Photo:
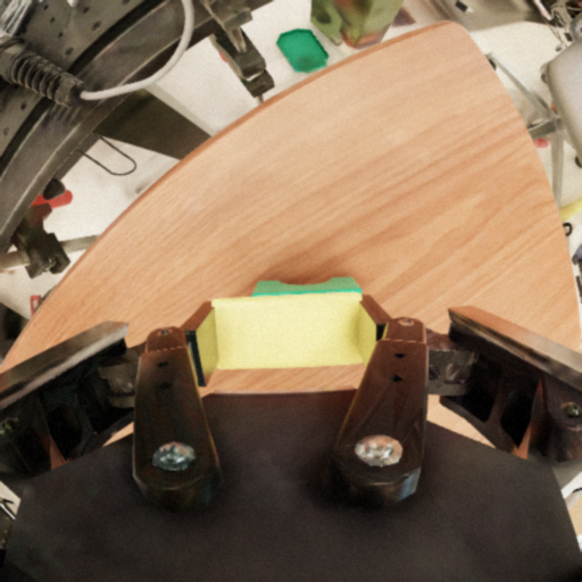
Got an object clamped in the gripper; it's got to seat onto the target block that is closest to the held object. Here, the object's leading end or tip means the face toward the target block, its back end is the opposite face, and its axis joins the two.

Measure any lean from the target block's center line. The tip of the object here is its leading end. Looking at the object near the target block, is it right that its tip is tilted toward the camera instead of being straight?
No
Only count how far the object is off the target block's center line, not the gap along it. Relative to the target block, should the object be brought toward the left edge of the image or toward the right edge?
It should be brought toward the right edge.
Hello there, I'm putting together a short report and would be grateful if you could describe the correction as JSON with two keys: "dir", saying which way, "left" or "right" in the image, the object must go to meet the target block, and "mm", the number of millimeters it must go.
{"dir": "right", "mm": 10}
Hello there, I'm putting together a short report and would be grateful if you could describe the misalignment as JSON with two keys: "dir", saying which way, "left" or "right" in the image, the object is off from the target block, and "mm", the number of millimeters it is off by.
{"dir": "left", "mm": 10}
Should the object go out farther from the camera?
Yes
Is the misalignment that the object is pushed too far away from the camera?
No
